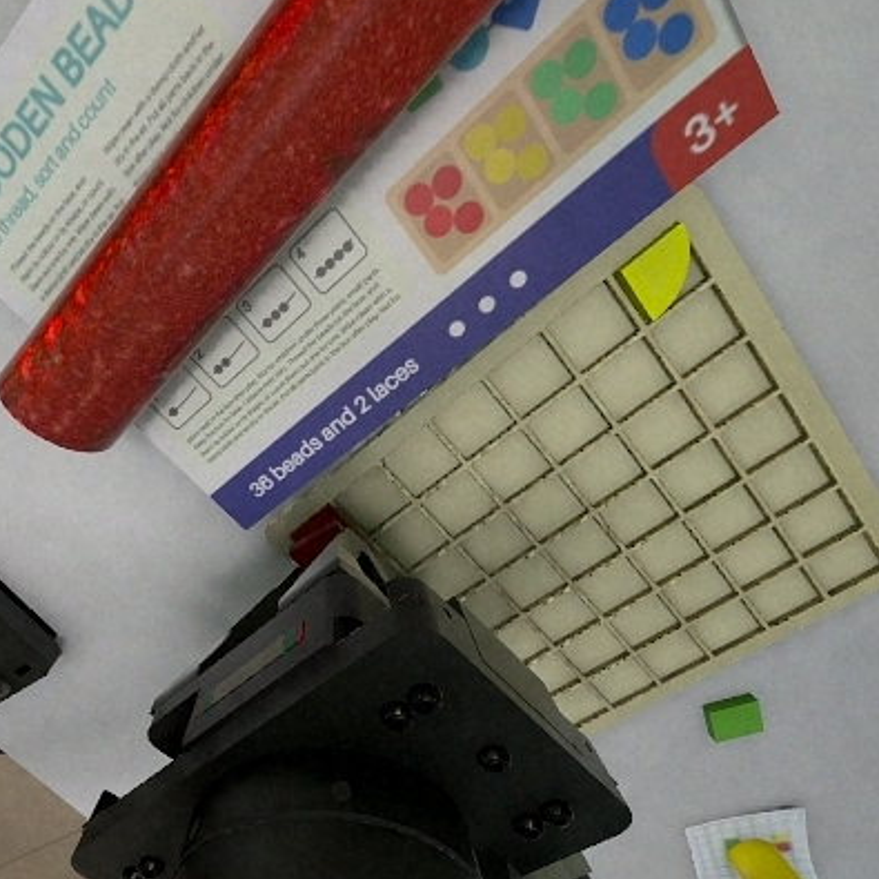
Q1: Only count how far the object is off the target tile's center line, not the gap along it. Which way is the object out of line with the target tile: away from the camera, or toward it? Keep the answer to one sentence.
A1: It is out of line toward the camera.
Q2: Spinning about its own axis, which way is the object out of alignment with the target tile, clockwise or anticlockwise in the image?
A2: It's out clockwise.
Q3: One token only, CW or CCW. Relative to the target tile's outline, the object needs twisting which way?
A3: CCW
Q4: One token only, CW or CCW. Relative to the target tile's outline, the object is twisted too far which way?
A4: CW
